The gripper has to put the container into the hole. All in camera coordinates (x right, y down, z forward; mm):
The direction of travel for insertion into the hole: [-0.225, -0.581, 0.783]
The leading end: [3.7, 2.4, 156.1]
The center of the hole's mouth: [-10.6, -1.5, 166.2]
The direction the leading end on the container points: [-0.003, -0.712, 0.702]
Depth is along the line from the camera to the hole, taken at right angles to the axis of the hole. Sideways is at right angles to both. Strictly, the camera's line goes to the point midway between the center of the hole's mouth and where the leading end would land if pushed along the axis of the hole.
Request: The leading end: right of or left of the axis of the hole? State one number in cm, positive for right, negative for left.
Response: +1.19
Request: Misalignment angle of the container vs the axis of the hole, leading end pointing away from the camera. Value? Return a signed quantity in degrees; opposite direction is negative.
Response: -5
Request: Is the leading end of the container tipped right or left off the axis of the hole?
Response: right
